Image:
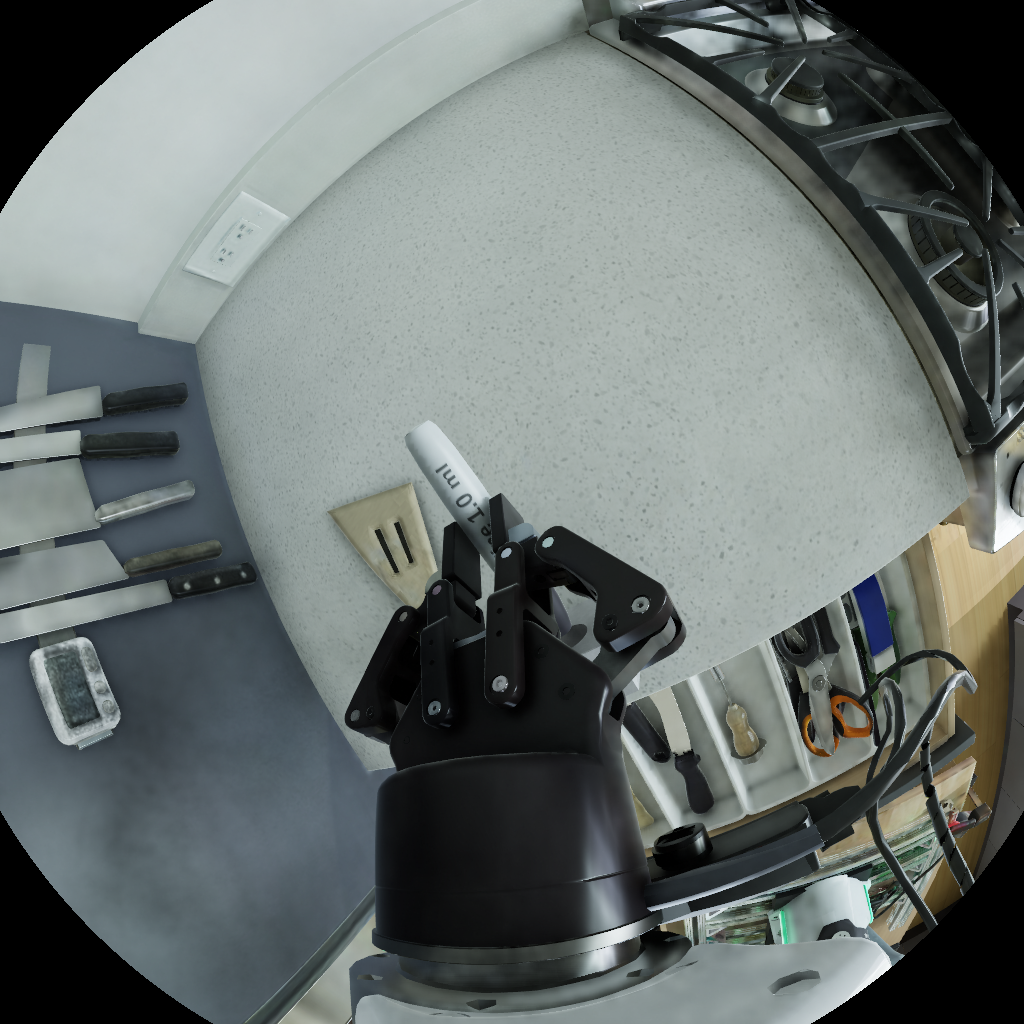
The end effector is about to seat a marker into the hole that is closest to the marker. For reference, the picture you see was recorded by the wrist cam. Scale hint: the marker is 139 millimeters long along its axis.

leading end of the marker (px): (561, 630)
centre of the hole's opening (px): (567, 638)
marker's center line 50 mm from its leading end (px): (515, 568)
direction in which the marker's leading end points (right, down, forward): [0.54, 0.78, 0.31]
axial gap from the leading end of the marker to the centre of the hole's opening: 0.0092 m
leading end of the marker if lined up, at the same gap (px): (559, 627)
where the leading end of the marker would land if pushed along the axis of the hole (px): (569, 641)
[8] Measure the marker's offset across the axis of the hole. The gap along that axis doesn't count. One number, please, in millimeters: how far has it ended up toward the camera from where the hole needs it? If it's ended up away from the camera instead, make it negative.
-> +4.3 mm
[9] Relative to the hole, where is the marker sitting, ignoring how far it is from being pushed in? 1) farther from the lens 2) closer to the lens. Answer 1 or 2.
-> 2
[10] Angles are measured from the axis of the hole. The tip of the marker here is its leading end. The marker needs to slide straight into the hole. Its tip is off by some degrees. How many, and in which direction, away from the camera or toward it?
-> 9 degrees, away from the camera.
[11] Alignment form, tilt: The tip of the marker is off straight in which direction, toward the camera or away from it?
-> The tip is off straight by 9° away from the camera.
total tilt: 9°
